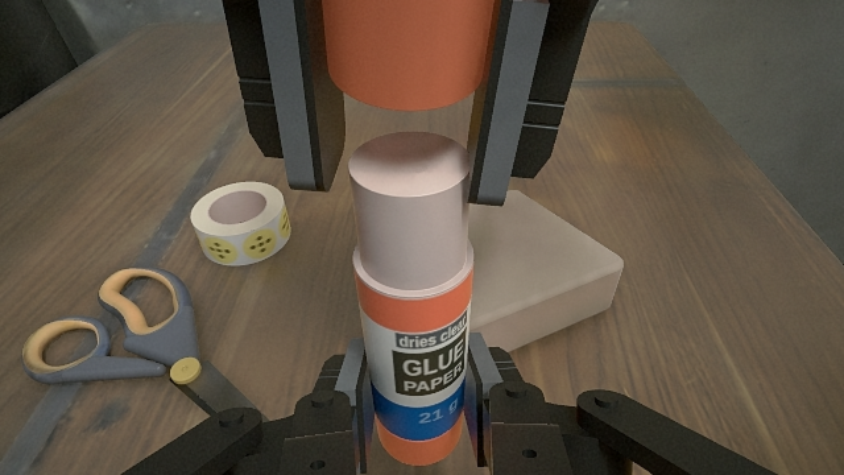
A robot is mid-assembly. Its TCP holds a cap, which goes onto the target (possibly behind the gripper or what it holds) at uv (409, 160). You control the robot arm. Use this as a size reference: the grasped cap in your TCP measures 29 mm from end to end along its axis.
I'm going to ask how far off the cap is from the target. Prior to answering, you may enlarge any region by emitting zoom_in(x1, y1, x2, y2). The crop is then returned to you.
zoom_in(250, 0, 550, 300)
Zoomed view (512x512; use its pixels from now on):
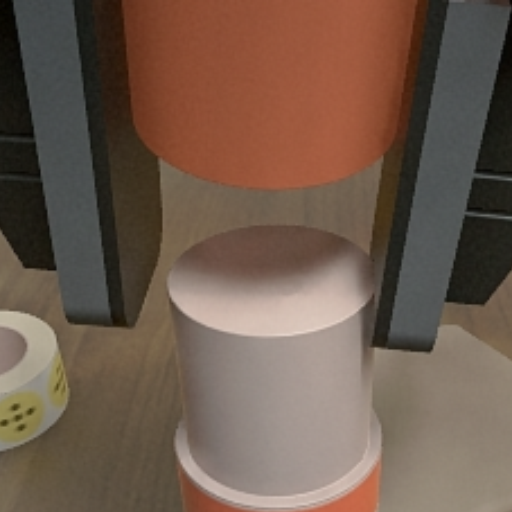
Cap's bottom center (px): (265, 113)
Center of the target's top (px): (272, 274)
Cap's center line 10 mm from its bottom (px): (269, 15)
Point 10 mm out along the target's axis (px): (269, 192)
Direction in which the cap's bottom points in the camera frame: [-0.05, 0.65, 0.75]
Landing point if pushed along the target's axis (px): (271, 260)
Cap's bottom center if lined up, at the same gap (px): (267, 125)

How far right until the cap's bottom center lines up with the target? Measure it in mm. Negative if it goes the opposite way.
0

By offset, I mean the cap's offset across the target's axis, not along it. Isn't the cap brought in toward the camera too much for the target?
No

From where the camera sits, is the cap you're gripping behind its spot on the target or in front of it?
Behind

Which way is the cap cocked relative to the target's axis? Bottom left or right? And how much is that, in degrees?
Left, 4 degrees

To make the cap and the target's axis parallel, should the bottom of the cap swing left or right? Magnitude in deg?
Right, 4 degrees

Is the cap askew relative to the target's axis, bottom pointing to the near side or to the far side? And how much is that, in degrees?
Far side, 9 degrees

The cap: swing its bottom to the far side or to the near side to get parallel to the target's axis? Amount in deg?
Near side, 9 degrees
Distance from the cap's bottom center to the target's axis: 3 mm
